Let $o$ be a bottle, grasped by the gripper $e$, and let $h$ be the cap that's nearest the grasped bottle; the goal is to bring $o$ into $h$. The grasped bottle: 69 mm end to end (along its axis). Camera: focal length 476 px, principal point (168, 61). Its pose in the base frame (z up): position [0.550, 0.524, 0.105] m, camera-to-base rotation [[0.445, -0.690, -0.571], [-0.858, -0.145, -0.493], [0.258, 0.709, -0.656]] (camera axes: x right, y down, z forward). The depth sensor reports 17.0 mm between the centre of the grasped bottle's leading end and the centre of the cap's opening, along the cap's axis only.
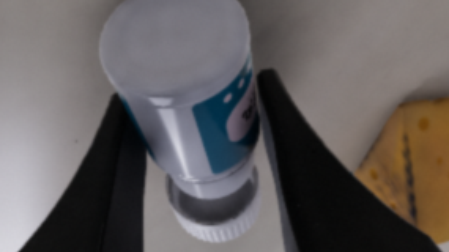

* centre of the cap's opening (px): (211, 179)
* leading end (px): (210, 156)
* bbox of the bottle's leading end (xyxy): [167, 119, 254, 199]
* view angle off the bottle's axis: 28 degrees
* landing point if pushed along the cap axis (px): (216, 178)
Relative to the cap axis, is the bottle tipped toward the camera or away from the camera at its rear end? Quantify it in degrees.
toward, 1 degree
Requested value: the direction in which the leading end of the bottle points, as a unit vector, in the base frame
[-0.76, -0.65, -0.01]
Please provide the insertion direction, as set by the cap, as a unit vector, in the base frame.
[-0.77, -0.64, 0.00]
